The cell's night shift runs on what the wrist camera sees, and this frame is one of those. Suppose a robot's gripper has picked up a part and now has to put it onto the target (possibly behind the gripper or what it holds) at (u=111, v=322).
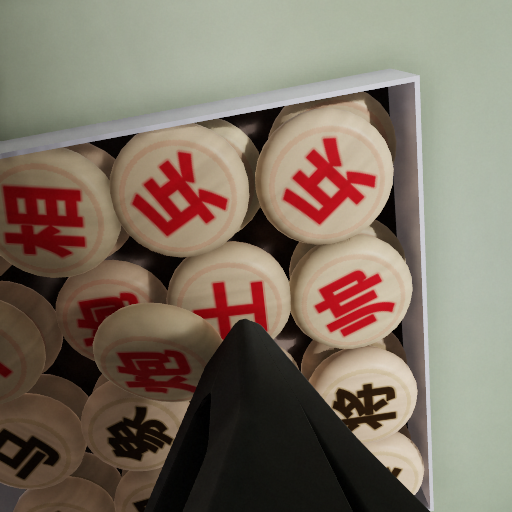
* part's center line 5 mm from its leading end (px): (159, 359)
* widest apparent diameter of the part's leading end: 123 px
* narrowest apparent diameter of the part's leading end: 72 px
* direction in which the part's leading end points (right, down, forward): [0.09, -0.68, 0.73]
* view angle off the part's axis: 55°
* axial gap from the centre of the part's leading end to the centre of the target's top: 10.9 mm
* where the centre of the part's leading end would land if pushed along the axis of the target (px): (171, 311)
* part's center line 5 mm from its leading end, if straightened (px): (162, 353)

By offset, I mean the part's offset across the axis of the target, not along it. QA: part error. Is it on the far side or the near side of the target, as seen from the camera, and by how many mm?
Near side, 6.9 mm

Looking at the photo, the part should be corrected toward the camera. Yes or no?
No

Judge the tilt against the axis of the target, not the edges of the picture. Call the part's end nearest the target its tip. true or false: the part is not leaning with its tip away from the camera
true

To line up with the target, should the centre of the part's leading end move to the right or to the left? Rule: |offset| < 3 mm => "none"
left

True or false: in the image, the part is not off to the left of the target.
True
